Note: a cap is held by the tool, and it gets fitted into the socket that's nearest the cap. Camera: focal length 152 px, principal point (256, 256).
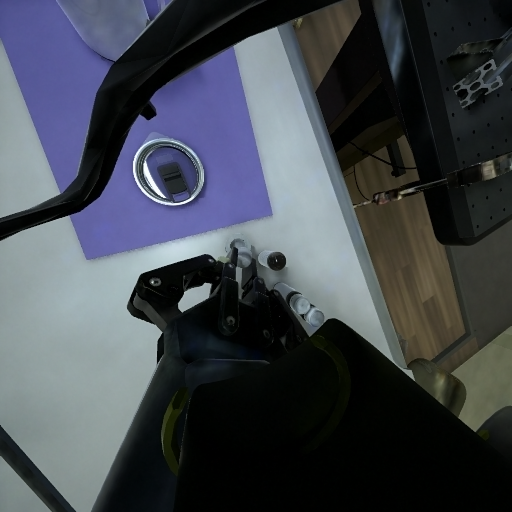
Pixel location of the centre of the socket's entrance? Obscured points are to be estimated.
(238, 246)
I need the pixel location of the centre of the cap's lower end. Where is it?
(243, 254)
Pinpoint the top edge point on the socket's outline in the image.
(238, 238)
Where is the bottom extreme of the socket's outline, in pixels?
(238, 254)
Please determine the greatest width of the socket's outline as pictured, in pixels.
16
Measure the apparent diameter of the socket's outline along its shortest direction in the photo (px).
16
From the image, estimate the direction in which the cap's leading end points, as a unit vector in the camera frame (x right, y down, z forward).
[-0.04, -0.53, 0.85]
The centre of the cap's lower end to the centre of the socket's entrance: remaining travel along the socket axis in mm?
Can't tell exactly from nearly end-on: probably 13 to 36 mm. A side view would help.
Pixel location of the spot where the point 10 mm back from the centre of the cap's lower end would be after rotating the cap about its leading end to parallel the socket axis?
(244, 255)
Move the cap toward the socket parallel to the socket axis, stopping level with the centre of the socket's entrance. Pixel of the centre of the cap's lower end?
(240, 253)
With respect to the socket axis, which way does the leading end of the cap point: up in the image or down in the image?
Up
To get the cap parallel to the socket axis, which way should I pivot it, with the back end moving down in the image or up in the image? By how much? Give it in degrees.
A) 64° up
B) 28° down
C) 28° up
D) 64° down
C
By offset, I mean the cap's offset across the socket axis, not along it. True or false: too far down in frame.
True
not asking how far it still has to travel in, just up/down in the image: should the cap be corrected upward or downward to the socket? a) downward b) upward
b
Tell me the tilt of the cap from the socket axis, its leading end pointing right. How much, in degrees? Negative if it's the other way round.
8
